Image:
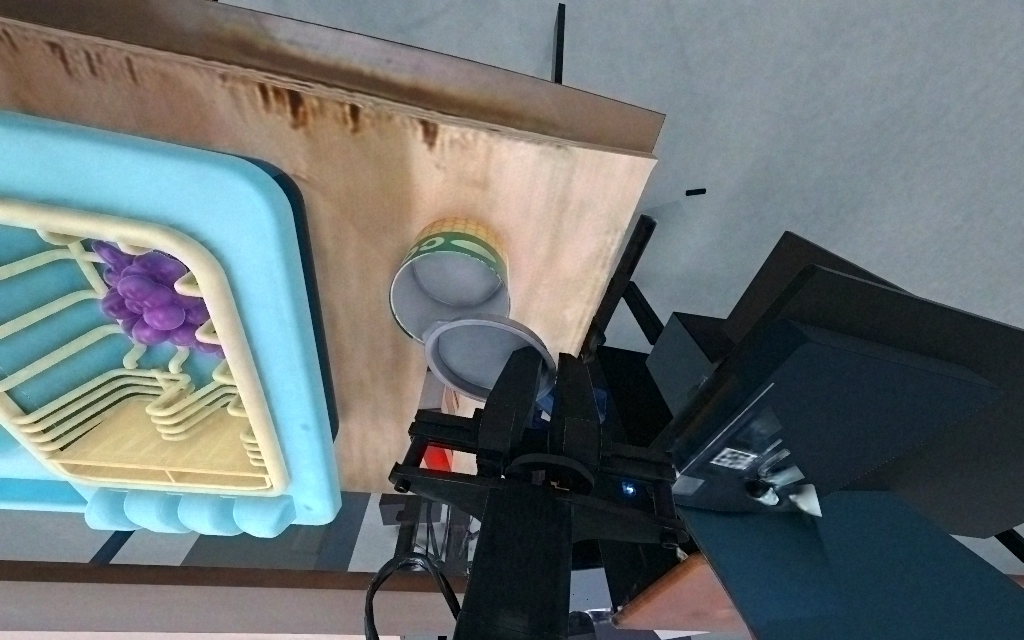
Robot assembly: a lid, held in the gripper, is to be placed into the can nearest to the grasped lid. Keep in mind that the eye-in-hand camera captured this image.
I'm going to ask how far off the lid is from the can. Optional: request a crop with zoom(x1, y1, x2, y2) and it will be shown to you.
zoom(290, 170, 600, 480)
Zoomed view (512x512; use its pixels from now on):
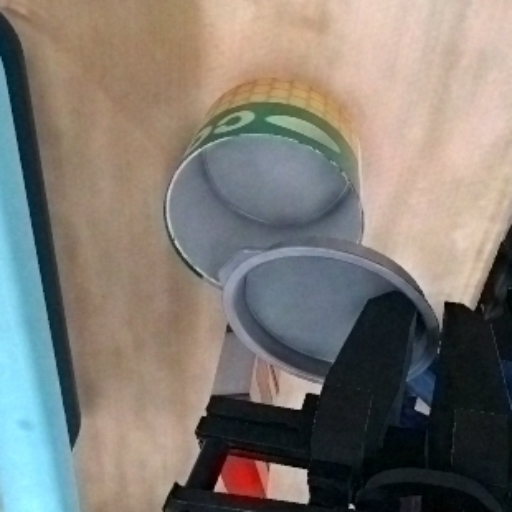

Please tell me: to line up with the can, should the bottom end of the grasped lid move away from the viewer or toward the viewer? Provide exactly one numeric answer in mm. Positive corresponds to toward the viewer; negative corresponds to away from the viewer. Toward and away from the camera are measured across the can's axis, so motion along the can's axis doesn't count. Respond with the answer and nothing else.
7

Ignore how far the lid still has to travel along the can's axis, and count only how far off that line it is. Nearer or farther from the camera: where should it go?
nearer

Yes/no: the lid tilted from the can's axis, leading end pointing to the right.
Yes

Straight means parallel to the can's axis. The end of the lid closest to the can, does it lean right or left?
It leans right.

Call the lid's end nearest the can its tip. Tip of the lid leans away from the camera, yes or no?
No

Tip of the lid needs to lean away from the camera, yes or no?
Yes
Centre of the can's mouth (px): [266, 223]
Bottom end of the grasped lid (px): [336, 305]
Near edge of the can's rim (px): [271, 135]
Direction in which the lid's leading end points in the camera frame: [0.19, -0.70, 0.69]
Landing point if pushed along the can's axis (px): [337, 249]
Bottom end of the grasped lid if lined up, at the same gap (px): [254, 277]
